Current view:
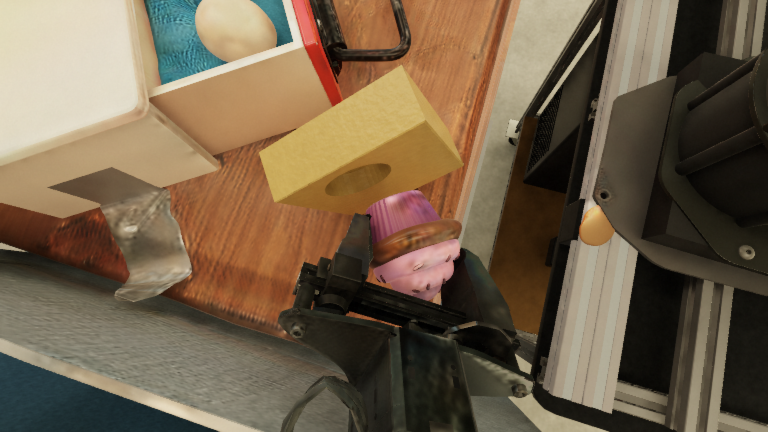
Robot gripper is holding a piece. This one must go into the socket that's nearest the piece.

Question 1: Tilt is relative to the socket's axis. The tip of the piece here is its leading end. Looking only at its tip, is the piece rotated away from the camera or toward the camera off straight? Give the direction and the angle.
Toward the camera, 2.2°

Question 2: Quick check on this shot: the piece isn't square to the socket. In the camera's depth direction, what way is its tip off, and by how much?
Toward the camera, 2.2°

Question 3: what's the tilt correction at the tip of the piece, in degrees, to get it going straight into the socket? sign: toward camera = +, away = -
-2.2°

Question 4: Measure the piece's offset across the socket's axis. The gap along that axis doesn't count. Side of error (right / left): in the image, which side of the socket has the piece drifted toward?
Right

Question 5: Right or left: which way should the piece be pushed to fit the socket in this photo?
It should be pushed to the left.

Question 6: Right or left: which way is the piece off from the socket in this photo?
It's off to the right.

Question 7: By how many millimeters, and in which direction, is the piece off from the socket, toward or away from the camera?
13.5 mm toward the camera
